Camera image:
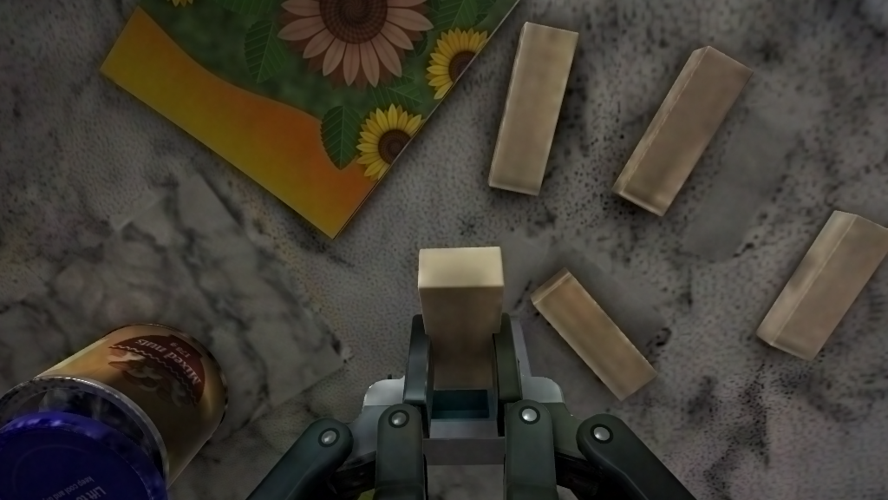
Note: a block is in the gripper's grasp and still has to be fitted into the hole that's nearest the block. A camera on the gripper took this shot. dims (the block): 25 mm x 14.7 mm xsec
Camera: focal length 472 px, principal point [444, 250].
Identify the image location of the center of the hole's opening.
[457, 403]

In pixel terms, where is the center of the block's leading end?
[464, 373]

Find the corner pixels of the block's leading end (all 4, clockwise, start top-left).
[434, 357], [492, 356], [495, 389], [434, 390]

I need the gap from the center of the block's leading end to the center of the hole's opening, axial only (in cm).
1.78 cm

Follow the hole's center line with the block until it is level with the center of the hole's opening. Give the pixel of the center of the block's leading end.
[464, 403]

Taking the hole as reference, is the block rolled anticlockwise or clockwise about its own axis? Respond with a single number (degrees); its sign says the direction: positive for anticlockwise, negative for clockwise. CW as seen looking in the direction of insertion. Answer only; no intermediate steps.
-0.2

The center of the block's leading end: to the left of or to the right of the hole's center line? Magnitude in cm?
Right, 0.30 cm

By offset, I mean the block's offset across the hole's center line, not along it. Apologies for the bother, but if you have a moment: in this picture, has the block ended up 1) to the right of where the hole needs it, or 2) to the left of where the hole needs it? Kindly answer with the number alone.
1

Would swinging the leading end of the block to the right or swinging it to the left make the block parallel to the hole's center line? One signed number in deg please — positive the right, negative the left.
-0.4

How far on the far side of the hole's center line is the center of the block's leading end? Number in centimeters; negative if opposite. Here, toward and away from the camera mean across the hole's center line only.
-0.02

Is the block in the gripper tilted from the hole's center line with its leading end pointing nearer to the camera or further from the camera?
Further
